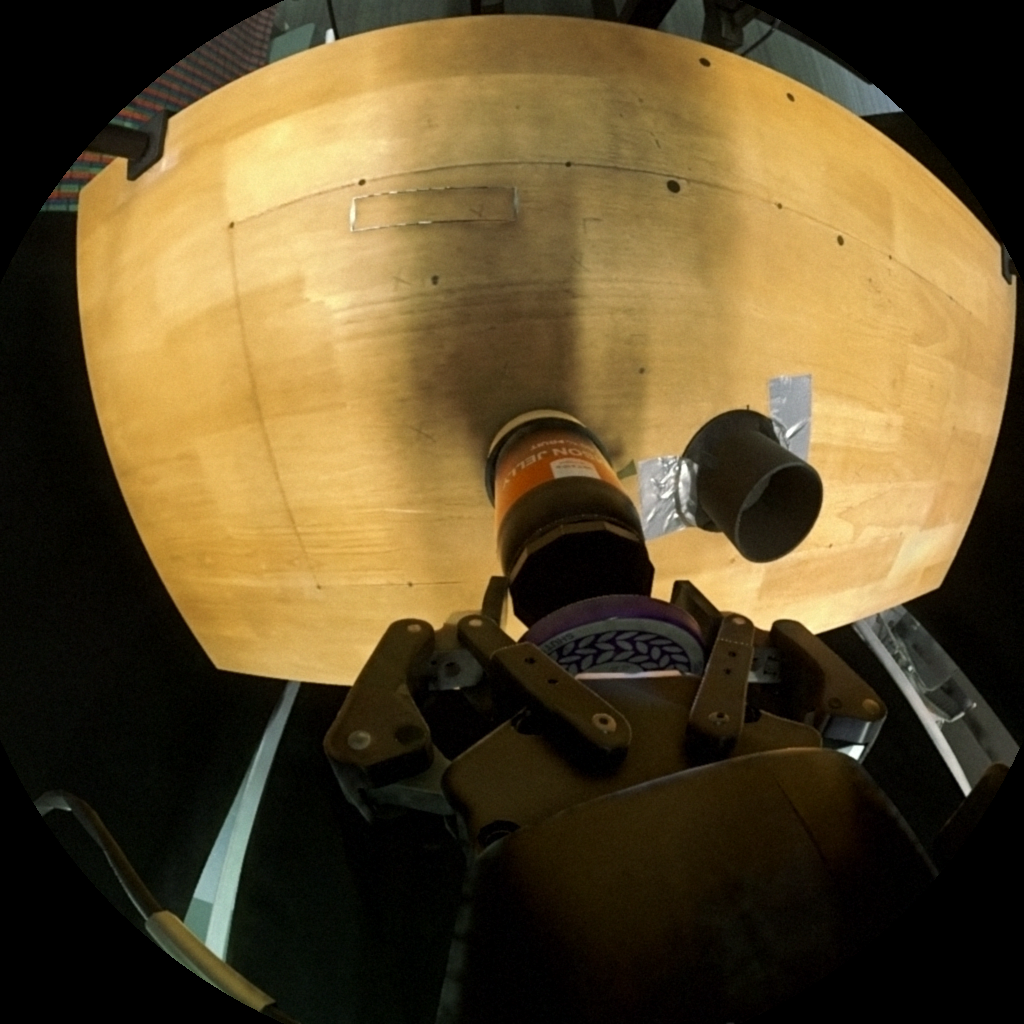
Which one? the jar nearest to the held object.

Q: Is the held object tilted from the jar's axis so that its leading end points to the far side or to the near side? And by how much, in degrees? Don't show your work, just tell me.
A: far side, 2 degrees
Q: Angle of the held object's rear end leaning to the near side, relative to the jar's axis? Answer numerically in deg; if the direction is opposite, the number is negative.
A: 2
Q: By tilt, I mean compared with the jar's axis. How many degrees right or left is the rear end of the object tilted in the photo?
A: 4° left.
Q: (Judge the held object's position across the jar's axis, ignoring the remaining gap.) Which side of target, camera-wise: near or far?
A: Far.
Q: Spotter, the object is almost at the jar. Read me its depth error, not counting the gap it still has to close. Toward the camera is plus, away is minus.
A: -2 mm
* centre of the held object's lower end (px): (607, 669)
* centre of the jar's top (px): (585, 593)
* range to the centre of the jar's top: 15.8 cm
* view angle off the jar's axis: 43 degrees
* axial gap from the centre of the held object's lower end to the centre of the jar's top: 38 mm
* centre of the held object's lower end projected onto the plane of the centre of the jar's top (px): (587, 597)
